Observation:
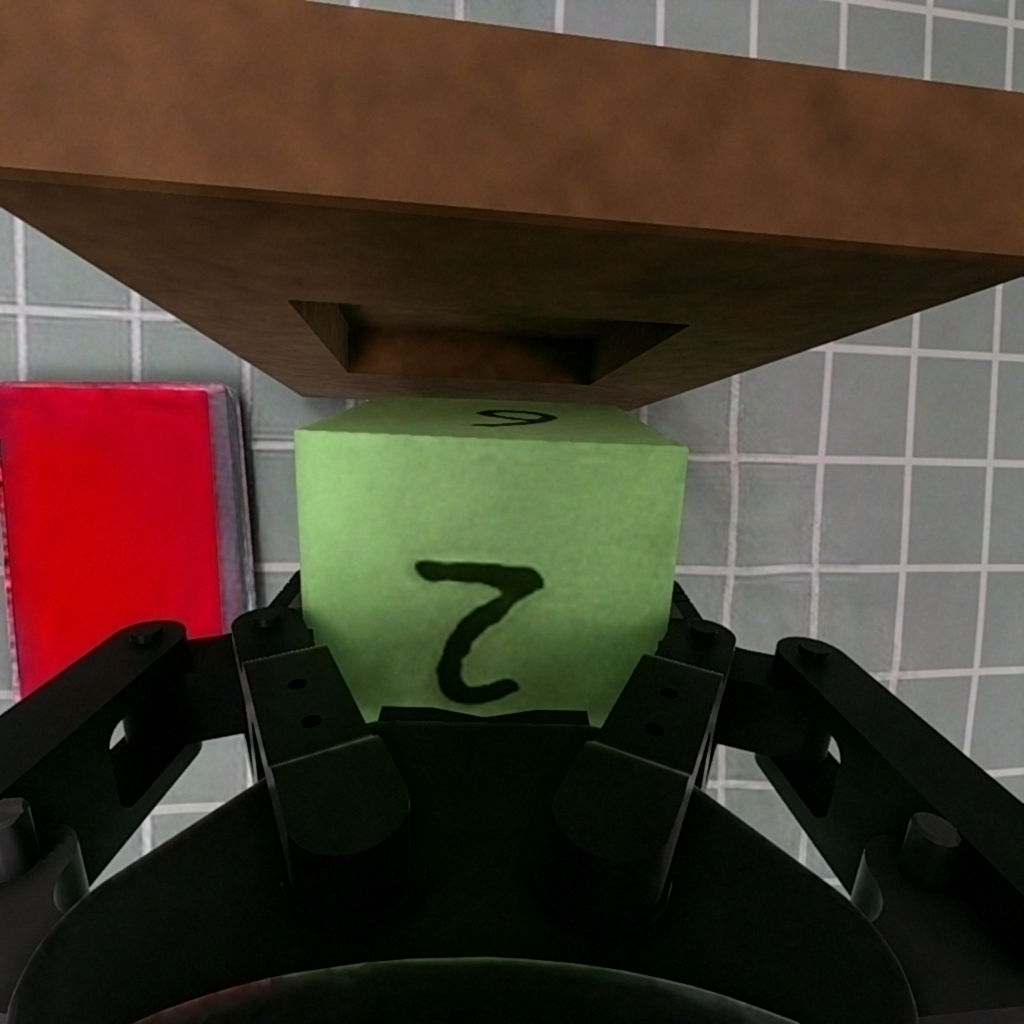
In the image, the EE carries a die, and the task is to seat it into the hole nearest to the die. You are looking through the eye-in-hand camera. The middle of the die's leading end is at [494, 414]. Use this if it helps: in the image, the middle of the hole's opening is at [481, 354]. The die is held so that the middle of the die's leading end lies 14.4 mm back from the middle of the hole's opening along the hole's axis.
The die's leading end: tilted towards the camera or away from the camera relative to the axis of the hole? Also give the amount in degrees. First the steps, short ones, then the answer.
If it were straight, the die would be seen about 84° from end-on
It's seen about 97° from end-on
Its tail end leans 97 - 84 = 13° away from the camera, so its leading end points towards the camera
So: Towards, 13°
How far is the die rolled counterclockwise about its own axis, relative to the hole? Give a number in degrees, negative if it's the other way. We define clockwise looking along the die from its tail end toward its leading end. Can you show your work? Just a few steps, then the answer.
Across its leading end, its midline runs from [342, 407] to [644, 420]
Matched to the hole, that would run from [338, 409] to [640, 418]
So it's rolled about 6° counterclockwise
So: 6
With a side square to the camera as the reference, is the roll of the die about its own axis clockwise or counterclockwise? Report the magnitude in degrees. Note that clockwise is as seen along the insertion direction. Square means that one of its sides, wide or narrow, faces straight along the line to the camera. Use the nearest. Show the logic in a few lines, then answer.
Across its leading end, its midline runs from [342, 407] to [644, 420]
Square to the camera, that would run from [341, 407] to [644, 420]
So it's rolled about 0°
So: 0°
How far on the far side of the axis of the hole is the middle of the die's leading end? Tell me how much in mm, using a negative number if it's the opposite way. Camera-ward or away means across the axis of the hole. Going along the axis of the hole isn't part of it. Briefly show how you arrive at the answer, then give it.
Leading end at [494, 414], hole at [481, 354]
Gap along the axis ≈ 14.4 mm
Pushed straight in, it lands at [496, 352]
Its miss has a component of 2.7 px towards the camera
Scale that way ≈ 0.89 px/mm
Offset = 2.7 / 0.89 = 3.0 mm
So: -3.0
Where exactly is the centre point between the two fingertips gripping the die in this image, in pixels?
[489, 585]
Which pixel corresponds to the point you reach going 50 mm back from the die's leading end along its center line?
[487, 608]
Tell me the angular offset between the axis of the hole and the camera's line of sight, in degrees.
78°
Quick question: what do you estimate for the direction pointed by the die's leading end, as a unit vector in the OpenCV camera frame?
[0.04, -0.96, -0.27]
